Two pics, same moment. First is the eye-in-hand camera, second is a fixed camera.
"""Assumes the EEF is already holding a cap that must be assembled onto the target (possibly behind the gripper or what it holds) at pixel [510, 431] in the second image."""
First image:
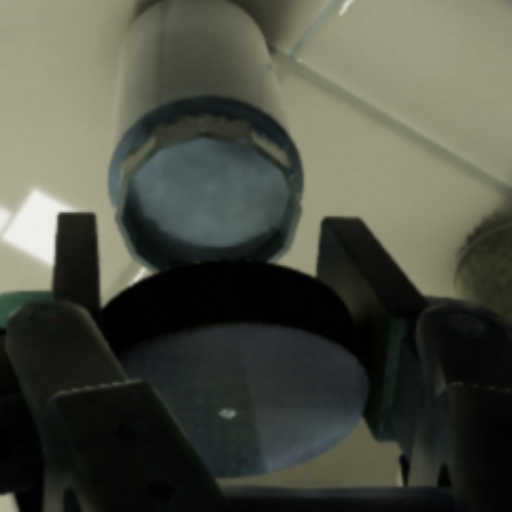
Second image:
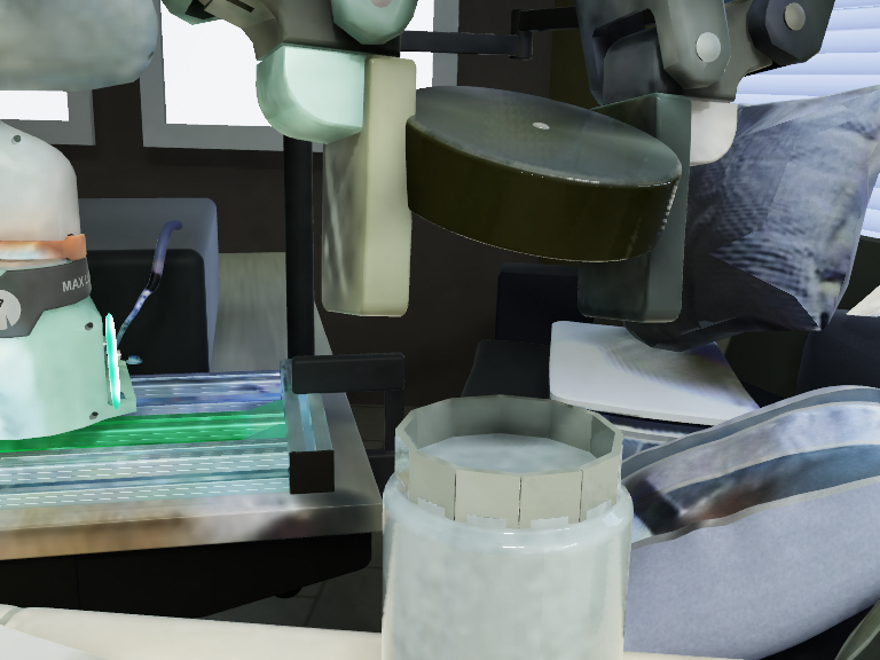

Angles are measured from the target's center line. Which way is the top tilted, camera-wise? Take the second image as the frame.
Toward the camera.
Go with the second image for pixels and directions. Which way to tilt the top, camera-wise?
Away from the camera.
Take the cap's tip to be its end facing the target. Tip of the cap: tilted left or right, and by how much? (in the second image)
Left by 11°
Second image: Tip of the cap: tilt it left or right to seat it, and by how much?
Right by 11°
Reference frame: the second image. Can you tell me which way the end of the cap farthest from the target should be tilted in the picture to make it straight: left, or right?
Left
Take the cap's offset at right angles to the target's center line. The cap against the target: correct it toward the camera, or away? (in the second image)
away
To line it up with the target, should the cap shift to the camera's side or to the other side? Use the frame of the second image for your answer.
the other side
